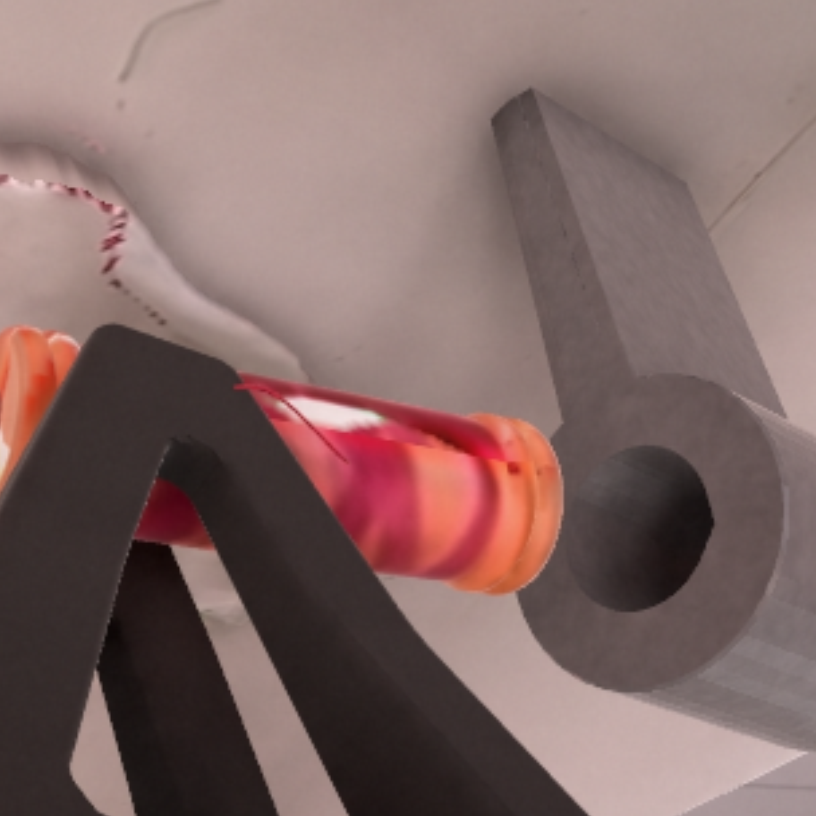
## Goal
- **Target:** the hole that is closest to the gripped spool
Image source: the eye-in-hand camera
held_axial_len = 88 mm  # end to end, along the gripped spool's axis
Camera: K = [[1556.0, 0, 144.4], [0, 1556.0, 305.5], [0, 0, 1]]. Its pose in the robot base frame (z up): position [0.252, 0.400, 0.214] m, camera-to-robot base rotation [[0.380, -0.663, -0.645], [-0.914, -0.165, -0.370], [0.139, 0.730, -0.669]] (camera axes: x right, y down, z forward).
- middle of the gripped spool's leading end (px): (512, 508)
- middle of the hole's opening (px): (636, 527)
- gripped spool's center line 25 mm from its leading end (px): (311, 474)
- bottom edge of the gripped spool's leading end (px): (492, 593)
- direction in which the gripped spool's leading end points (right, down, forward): [0.91, 0.19, 0.37]
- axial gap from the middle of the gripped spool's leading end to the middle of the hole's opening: 26 mm
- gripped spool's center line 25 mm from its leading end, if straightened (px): (346, 441)
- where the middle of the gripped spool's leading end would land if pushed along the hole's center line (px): (658, 566)
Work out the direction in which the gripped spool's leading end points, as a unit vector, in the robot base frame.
[-0.02, -1.00, 0.01]
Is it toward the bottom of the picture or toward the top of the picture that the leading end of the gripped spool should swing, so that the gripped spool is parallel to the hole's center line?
down
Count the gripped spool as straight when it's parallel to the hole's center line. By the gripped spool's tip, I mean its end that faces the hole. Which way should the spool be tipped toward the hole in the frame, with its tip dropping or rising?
dropping
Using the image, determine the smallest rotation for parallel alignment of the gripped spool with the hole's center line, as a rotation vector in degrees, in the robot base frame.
[1, 0, -14]
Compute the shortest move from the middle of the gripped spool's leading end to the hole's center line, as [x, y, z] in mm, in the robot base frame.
[-0.6, 0.2, -5.9]
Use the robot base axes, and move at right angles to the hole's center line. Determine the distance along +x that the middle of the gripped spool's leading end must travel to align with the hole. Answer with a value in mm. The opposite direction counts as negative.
-1
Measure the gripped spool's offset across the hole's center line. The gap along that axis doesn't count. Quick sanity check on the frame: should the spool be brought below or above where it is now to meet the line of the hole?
Above
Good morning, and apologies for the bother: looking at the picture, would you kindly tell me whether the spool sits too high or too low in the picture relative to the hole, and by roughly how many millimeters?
Too low, by 3 mm
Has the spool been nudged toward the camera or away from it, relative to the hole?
Toward it
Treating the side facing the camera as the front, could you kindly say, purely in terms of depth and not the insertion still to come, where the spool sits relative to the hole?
In front of it
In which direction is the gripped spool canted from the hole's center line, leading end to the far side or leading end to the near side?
near side
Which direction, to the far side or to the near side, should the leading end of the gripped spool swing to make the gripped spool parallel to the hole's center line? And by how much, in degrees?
10° to the far side
